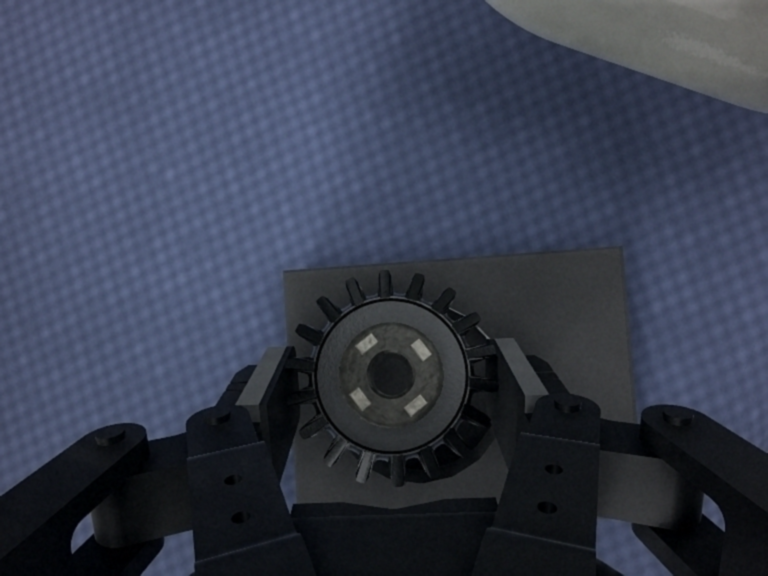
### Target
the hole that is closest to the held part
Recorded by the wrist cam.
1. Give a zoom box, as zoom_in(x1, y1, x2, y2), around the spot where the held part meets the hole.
zoom_in(270, 210, 620, 560)
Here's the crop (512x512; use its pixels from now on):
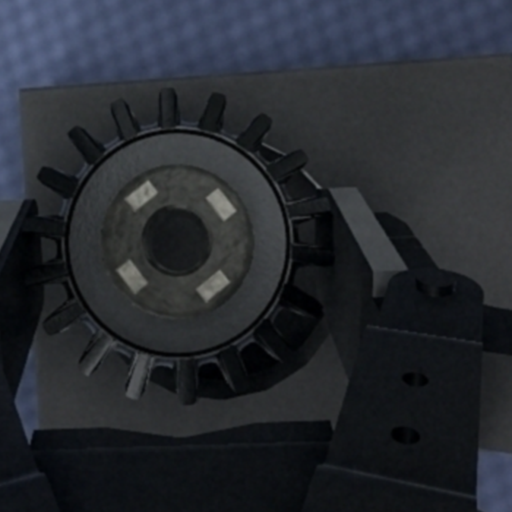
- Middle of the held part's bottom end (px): (178, 244)
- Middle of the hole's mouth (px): (213, 265)
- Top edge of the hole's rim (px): (212, 132)
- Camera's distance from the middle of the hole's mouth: 16.8 cm
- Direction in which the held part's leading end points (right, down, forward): [0.02, 0.18, 0.98]
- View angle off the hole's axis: 8 degrees
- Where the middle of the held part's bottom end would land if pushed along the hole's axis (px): (181, 237)
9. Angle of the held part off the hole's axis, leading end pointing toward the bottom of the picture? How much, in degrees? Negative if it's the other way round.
+9
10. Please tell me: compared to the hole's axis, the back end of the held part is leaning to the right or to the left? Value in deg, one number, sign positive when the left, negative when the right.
-3
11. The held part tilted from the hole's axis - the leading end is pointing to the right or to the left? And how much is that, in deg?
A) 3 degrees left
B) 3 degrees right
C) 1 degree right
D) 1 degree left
A
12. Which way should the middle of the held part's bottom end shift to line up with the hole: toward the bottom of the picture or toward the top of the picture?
Down
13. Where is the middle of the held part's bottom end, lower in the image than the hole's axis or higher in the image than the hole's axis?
Higher
